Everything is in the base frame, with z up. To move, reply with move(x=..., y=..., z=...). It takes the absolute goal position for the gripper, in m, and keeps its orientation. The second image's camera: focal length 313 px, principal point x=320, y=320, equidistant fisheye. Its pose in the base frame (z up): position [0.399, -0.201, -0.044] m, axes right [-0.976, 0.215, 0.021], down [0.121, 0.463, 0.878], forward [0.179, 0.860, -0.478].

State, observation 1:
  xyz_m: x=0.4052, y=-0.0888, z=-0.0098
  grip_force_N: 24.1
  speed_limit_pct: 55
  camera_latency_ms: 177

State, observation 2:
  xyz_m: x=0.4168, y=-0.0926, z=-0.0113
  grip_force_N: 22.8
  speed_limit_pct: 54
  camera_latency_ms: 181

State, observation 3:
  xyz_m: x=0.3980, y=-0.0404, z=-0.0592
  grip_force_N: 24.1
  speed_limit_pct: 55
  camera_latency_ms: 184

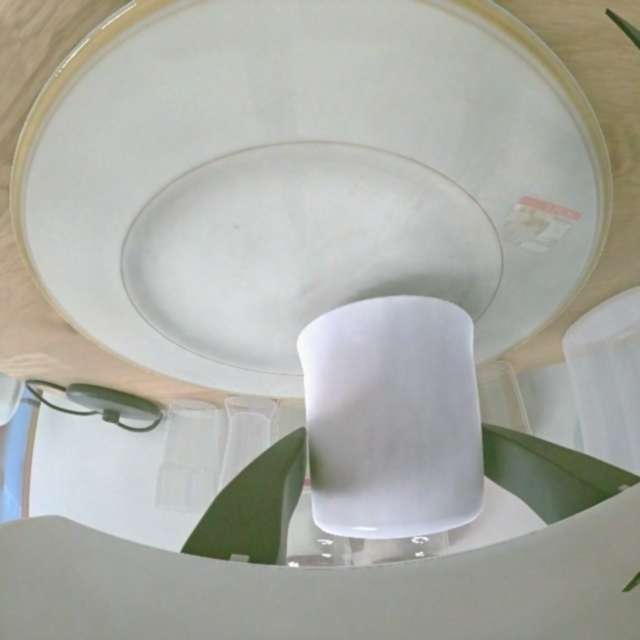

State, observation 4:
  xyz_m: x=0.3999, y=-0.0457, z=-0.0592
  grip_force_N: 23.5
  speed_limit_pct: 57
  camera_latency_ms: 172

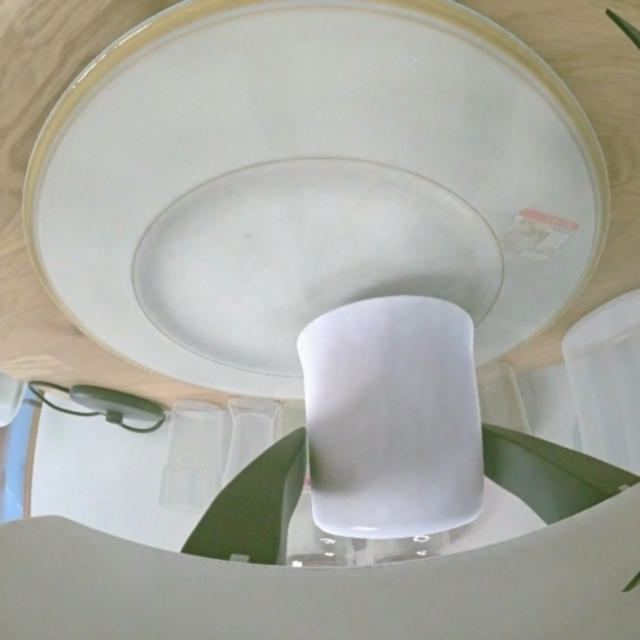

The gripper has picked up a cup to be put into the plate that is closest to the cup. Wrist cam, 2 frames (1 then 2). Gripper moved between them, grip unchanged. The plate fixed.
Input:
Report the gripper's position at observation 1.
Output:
x=0.4052, y=-0.0888, z=-0.0098

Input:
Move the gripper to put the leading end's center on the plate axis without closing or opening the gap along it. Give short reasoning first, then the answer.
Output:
Now at x=0.3999, y=-0.0457, z=-0.0592
Move by x=0.0307, y=-0.0125, z=0.0000
x: 0.3999 + 0.0307 = 0.4306
y: -0.0457 - 0.0125 = -0.0582
z: -0.0592 + 0.0000 = -0.0592
Final answer: move(x=0.4306, y=-0.0582, z=-0.0592)
